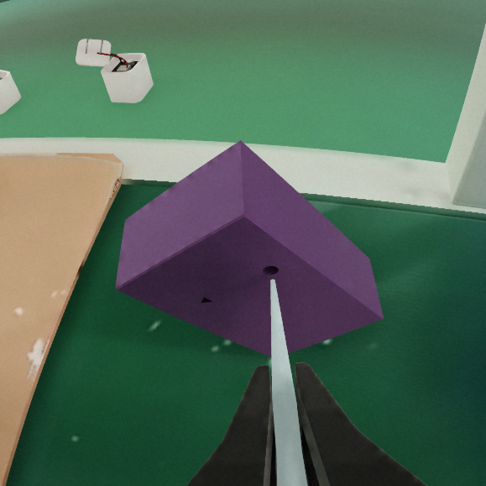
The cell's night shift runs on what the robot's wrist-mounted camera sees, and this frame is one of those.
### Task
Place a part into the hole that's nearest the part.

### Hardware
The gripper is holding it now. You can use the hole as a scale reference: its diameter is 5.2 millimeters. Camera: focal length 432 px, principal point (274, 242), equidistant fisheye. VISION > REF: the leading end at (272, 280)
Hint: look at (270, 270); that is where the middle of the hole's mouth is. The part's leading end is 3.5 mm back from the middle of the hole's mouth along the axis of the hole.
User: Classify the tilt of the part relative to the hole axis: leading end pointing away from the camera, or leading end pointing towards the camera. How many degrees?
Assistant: Away, 8.2°
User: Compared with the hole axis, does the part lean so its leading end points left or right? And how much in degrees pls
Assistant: Right, 0.1°
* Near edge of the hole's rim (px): (269, 266)
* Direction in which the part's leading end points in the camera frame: [-0.07, -0.71, 0.70]
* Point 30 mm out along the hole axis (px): (278, 359)
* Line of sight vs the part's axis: 50.9°
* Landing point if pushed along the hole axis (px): (271, 271)
